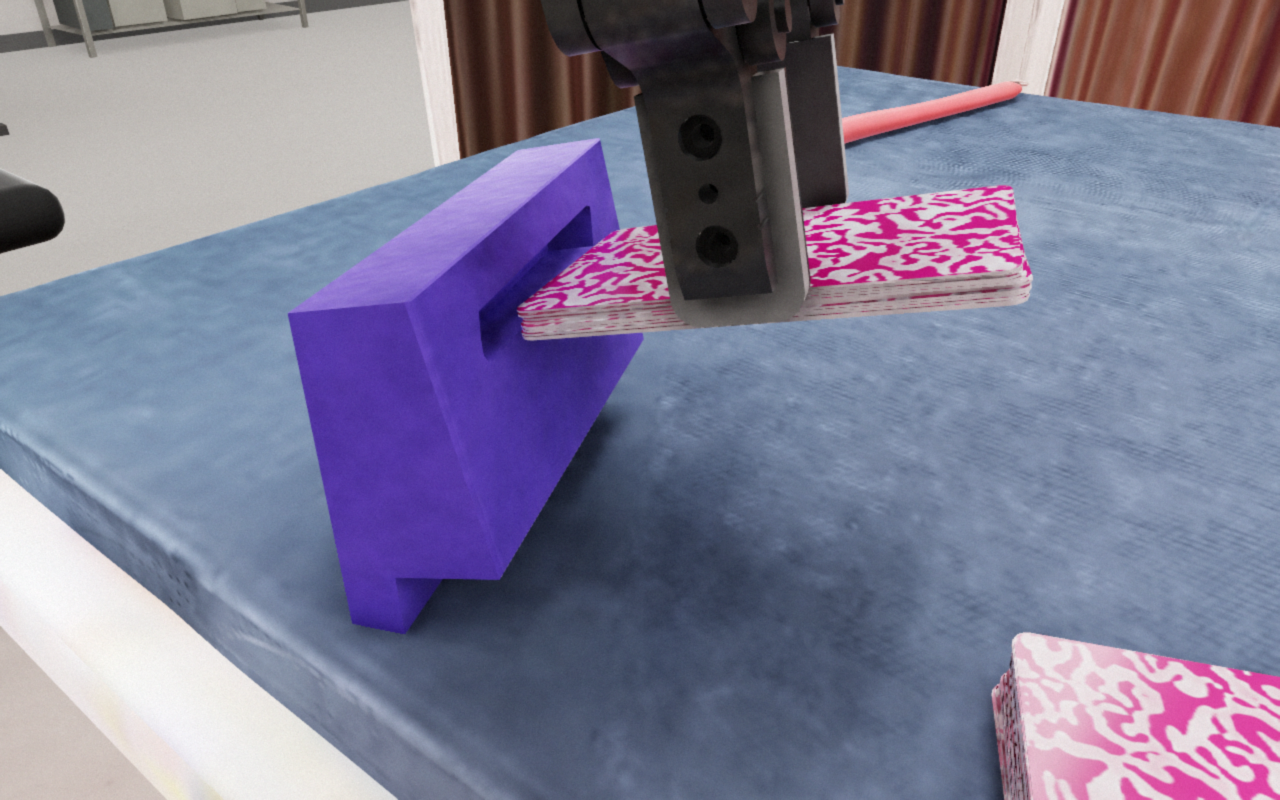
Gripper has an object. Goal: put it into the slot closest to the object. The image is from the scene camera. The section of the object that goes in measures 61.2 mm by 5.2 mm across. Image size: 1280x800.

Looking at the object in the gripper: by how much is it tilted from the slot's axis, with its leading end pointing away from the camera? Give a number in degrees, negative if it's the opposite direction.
1

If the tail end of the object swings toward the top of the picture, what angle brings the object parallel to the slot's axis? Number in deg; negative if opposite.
0

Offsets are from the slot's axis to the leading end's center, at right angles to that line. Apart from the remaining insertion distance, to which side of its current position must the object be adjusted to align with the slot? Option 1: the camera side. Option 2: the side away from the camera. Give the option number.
1

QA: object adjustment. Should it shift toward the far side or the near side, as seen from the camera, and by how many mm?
Near side, 2.5 mm

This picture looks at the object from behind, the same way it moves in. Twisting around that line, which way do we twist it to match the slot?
Counterclockwise.

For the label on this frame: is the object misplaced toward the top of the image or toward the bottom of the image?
Bottom

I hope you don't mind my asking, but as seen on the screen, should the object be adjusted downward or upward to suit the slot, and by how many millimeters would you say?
Upward, 1.5 mm

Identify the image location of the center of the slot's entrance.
(544, 273)

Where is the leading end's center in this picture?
(566, 278)

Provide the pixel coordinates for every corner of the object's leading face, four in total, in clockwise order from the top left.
(509, 312), (606, 231), (611, 252), (515, 338)

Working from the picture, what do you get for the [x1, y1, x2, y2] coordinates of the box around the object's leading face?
[509, 231, 611, 338]

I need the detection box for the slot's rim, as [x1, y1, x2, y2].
[479, 209, 592, 355]

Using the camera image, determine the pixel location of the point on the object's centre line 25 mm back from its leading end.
(680, 267)

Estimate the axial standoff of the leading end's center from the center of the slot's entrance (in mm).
3.9

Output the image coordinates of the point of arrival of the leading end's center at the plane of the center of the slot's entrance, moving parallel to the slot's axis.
(550, 280)
